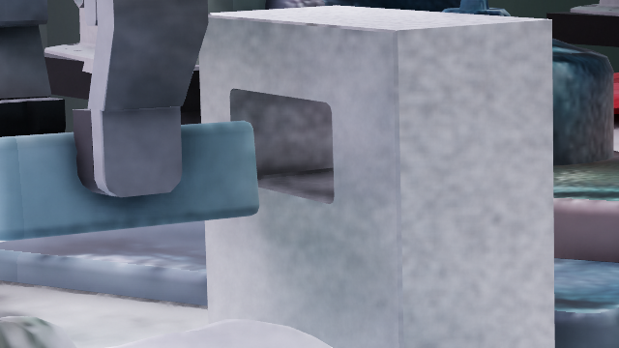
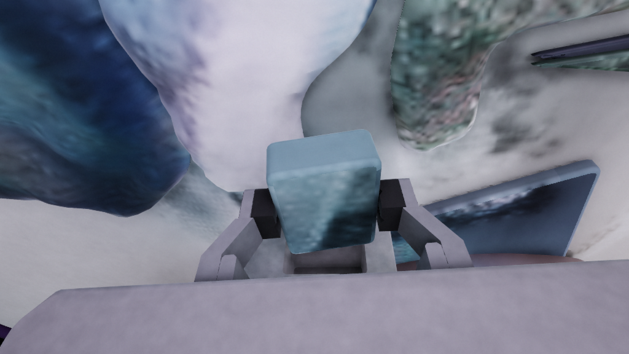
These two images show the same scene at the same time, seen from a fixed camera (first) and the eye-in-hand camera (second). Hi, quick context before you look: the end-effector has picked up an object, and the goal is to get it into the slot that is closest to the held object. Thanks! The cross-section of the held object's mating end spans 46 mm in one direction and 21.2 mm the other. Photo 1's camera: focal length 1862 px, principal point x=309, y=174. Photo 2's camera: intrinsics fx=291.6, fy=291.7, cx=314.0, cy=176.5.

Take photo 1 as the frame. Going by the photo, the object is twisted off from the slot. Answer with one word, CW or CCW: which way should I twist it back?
CW
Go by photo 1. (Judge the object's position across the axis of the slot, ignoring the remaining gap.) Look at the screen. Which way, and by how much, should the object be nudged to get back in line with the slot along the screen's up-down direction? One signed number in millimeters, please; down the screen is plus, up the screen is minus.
-4 mm
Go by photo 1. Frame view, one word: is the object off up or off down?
down
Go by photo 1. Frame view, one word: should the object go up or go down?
up
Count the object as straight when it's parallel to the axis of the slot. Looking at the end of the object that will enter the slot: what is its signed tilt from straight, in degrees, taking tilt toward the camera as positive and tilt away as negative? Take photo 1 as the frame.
-2°
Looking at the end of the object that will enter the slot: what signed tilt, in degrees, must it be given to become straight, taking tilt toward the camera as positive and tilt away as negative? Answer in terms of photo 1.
2°
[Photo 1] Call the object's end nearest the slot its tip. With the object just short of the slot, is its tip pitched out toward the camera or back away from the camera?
Back away from the camera
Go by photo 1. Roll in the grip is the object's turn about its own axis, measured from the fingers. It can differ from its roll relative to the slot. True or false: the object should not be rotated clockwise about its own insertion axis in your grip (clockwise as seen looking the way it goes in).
False
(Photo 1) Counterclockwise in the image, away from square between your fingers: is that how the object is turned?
Yes
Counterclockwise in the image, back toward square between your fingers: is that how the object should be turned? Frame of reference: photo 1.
No
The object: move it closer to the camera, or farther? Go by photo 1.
Closer
